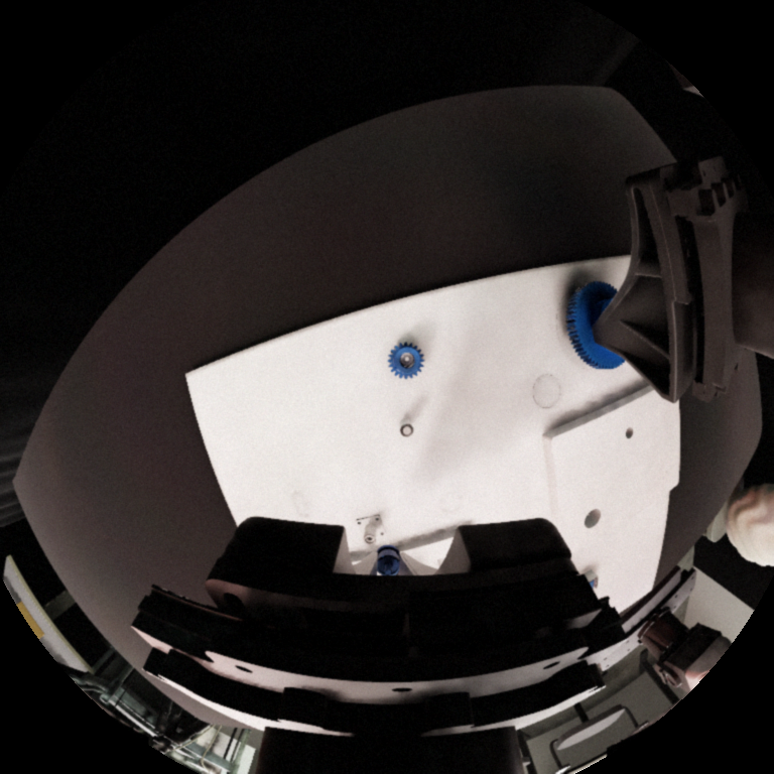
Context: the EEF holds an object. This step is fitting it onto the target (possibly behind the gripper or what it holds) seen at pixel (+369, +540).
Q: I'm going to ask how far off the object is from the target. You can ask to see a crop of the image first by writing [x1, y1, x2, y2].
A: [330, 510, 440, 620]
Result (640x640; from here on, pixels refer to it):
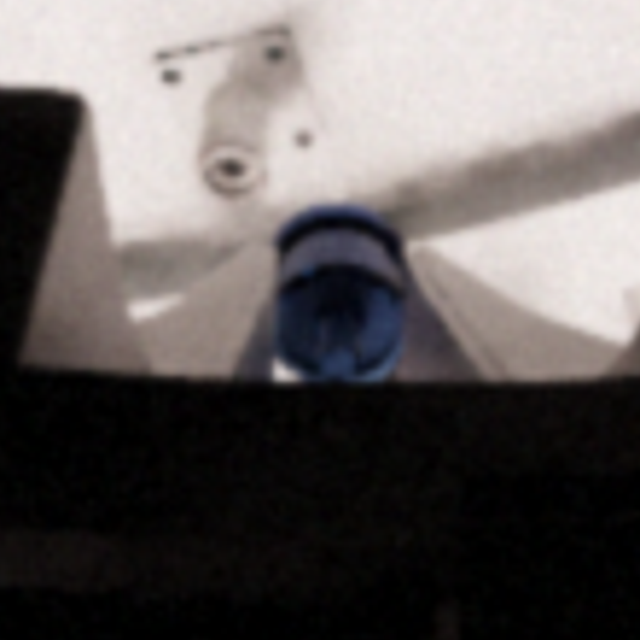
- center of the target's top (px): (231, 176)
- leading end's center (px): (337, 265)
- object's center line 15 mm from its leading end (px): (339, 329)
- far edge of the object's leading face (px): (334, 328)
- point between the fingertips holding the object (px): (332, 280)
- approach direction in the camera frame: [-0.01, -0.05, 1.00]
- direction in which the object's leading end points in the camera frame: [-0.01, 0.15, 0.99]
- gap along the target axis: 23 mm
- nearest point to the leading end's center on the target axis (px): (221, 296)
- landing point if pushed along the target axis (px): (335, 146)
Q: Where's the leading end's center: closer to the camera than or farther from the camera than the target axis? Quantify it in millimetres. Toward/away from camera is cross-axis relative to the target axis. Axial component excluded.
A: 4 mm closer
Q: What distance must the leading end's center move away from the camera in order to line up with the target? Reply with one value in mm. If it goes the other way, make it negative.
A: 4
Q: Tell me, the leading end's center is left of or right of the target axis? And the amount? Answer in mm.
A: 11 mm right
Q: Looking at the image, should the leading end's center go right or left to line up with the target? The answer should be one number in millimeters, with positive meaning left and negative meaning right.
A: 11
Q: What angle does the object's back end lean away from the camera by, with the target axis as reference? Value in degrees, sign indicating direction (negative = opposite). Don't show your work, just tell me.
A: -12
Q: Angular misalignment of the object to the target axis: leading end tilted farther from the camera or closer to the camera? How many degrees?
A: 12 deg farther
